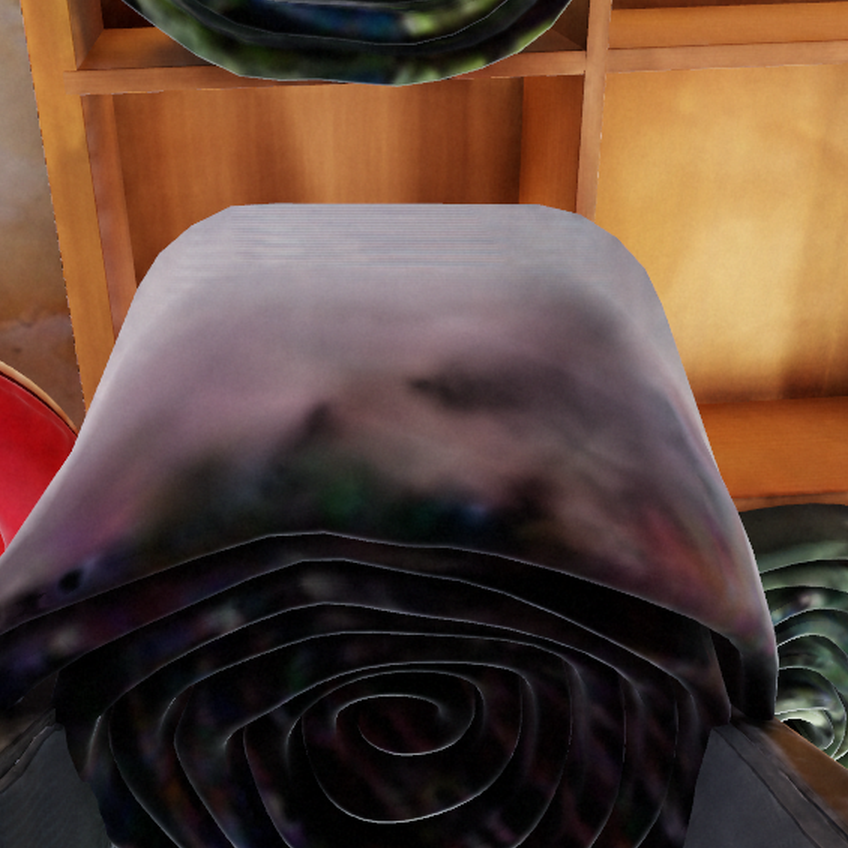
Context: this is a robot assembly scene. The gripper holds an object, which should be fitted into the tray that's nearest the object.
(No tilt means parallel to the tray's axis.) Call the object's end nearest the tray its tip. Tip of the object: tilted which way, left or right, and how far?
8.8° to the right
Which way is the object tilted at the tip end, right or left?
Right
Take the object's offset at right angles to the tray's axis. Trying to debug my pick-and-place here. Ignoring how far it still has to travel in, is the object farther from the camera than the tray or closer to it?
Farther
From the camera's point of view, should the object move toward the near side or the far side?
Toward the near side.
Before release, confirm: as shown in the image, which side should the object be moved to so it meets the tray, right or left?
Left
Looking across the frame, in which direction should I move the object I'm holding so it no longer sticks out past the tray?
To the left.
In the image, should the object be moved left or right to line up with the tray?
Left
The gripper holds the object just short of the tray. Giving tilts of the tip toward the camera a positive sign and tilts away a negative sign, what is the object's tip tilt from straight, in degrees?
+6.8°
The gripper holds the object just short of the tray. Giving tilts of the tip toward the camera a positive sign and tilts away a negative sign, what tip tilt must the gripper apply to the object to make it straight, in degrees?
-6.8°
